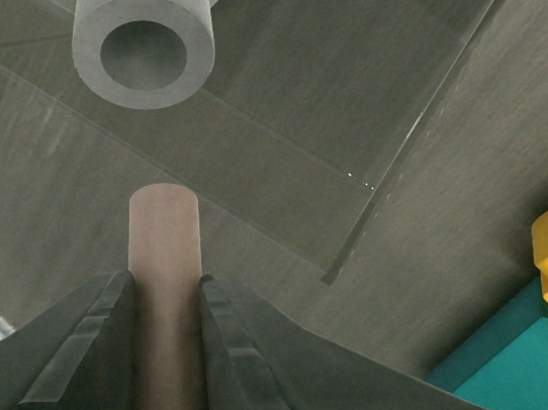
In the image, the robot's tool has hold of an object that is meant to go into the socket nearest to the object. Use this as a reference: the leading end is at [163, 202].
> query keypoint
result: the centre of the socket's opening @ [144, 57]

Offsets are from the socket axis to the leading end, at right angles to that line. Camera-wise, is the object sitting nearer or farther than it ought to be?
farther

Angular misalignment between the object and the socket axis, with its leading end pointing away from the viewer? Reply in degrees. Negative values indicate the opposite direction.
-6

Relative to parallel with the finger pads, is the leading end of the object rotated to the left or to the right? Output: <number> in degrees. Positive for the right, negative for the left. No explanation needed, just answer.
0

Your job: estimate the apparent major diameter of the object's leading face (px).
68

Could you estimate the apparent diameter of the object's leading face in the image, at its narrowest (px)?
37

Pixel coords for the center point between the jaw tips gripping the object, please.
[165, 263]

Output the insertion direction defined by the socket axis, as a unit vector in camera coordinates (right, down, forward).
[-0.09, -0.76, 0.64]

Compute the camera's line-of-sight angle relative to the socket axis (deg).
37

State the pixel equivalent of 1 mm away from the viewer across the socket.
4.1

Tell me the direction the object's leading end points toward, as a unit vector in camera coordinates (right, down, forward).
[-0.07, -0.83, 0.56]

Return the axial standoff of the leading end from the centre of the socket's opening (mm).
28.6

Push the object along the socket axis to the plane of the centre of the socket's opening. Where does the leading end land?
[160, 97]
